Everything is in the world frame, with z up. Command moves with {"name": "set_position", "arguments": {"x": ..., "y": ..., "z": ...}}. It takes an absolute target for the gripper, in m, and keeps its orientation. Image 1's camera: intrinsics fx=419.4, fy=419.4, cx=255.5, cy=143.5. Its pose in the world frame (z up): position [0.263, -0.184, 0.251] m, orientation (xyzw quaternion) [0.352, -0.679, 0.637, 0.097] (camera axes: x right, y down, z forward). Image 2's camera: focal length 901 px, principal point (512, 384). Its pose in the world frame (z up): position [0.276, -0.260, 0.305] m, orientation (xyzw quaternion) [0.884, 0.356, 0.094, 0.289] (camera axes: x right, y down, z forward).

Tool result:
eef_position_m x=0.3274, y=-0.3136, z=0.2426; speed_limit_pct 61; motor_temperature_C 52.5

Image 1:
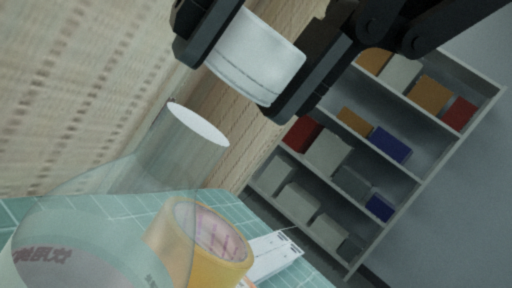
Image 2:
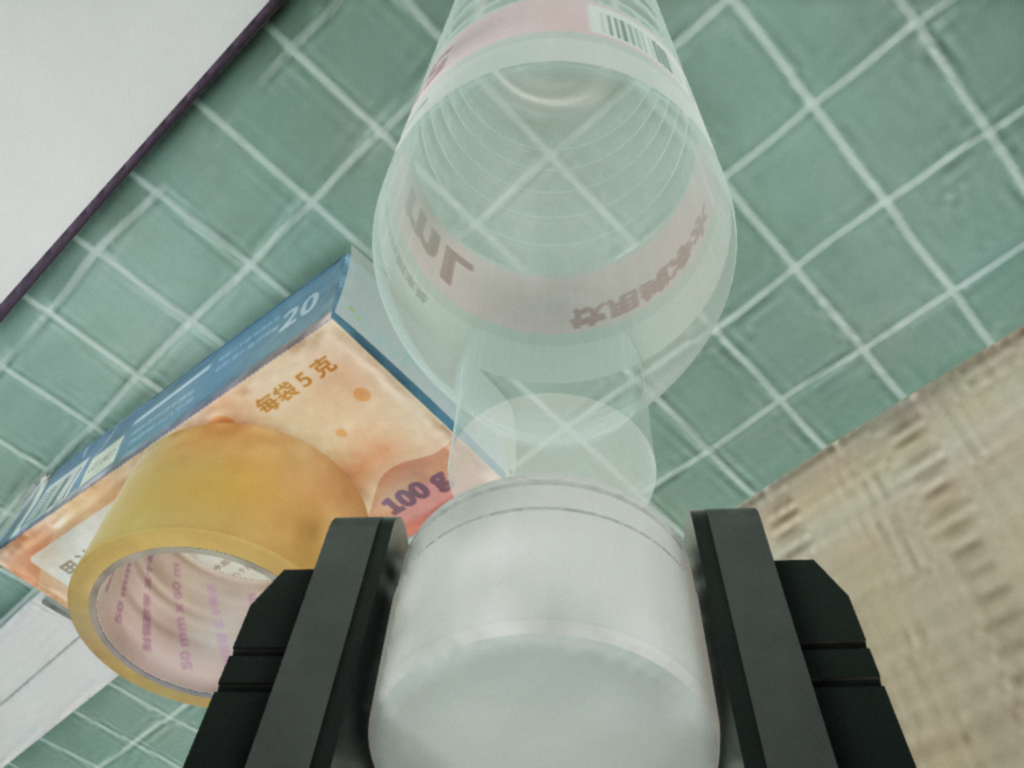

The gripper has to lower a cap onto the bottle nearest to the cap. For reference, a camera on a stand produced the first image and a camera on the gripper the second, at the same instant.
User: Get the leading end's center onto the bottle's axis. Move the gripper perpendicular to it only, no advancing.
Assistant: {"name": "set_position", "arguments": {"x": 0.3289, "y": -0.3144, "z": 0.2426}}
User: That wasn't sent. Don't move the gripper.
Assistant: {"name": "set_position", "arguments": {"x": 0.3274, "y": -0.3136, "z": 0.2426}}
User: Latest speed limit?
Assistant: 61%
